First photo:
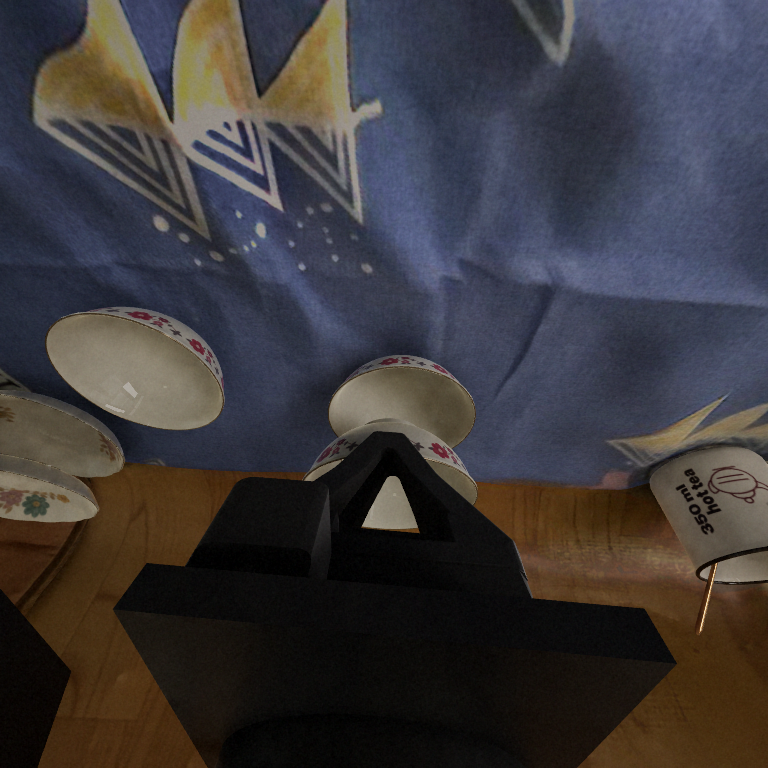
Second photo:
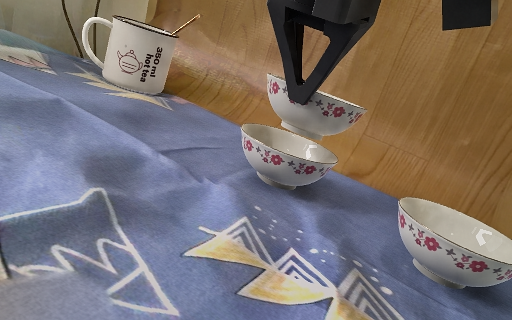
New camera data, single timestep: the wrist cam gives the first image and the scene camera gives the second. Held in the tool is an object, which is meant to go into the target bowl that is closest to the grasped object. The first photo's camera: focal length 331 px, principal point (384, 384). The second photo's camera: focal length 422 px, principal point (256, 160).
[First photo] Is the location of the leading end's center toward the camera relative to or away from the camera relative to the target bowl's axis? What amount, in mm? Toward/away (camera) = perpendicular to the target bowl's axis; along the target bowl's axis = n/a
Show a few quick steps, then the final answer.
The first photo: leading end at (390, 437), target bowl at (400, 421)
The second photo: leading end at (301, 132), target bowl at (289, 142)
Let g be the gap along the axis, d the offset away from the first photo's camera, and s the offset to the right in the first photo
s ≈ -6.5 mm
In the first photo it looks 9.6 mm out along the axis: 0.78 g + 0.63 d + 0.01 s = 9.6
In the second photo it looks 11.6 mm out along the axis: 0.98 g + 0.2 d + 0.06 s = 11.6
Solving: g = 12.2 mm, d = 0.3 mm
Final answer: Away, 0.3 mm
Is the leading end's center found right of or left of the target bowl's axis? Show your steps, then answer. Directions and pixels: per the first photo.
Leading end at (390, 437), target bowl at (400, 421)
Gap along the axis ≈ 12.2 mm
Pushed straight in, it lands at (390, 421)
Its miss has a component of 10.4 px left
Scale that way ≈ 1.61 px/mm
Offset = 10.4 / 1.61 = 6.5 mm
Final answer: Left
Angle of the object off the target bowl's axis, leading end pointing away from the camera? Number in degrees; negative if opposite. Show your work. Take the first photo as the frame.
If it were straight, the object would be seen about 54° from end-on
It's seen about 57° from end-on
Its back end leans 57 - 54 = 3° away from the camera, so its leading end points toward the camera
Final answer: -3
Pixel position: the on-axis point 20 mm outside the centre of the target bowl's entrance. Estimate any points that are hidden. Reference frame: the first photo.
(400, 448)
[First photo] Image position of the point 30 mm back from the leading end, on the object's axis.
(388, 484)
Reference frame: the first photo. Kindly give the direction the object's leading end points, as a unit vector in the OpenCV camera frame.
[0.03, -0.74, 0.67]
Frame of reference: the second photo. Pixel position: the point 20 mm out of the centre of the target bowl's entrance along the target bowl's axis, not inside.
(297, 121)
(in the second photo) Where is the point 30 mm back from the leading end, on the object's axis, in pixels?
(313, 99)
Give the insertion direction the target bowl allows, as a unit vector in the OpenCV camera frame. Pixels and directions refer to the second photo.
[-0.32, 0.91, 0.27]
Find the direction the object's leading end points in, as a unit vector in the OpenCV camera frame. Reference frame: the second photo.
[-0.34, 0.92, 0.22]
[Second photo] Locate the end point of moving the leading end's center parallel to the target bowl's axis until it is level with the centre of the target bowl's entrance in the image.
(296, 145)
